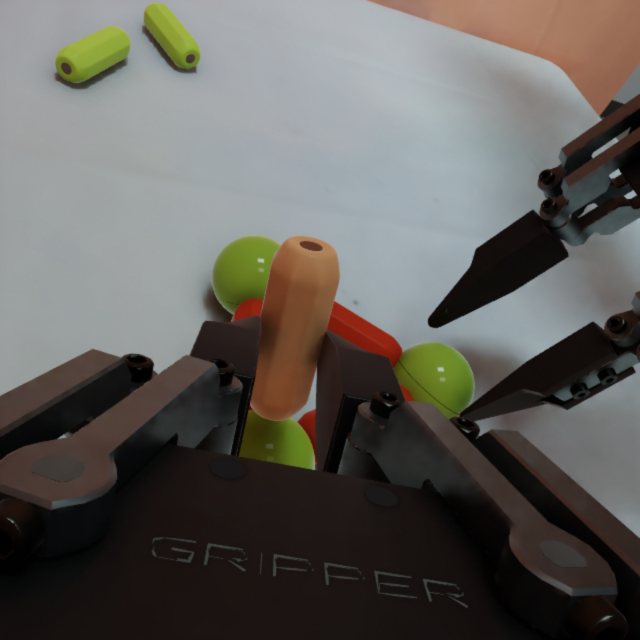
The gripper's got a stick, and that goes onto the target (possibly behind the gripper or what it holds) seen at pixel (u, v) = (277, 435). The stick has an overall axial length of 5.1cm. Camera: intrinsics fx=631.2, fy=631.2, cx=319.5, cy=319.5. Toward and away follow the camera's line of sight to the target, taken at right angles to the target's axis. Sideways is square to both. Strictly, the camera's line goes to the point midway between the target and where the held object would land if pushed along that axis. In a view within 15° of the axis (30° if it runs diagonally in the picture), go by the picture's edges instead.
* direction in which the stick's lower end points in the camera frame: [-0.22, 0.87, 0.44]
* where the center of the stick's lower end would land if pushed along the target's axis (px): (259, 432)
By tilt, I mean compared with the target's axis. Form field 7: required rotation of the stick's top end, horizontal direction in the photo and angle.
Right, 13°
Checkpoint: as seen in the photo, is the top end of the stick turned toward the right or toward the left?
left
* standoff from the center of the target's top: 13.7 mm
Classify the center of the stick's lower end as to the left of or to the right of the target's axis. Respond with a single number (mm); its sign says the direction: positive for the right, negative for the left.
-5.2
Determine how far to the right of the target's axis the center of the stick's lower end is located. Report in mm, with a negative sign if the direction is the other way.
-5.2
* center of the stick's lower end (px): (273, 408)
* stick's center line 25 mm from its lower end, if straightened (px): (302, 356)
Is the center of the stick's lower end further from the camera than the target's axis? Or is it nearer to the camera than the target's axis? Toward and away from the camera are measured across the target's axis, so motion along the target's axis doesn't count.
nearer
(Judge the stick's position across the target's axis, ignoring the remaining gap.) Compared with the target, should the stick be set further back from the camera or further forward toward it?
Further back
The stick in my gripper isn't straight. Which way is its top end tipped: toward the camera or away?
Away from the camera.
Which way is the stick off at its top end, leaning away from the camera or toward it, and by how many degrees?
Away from the camera, 16°
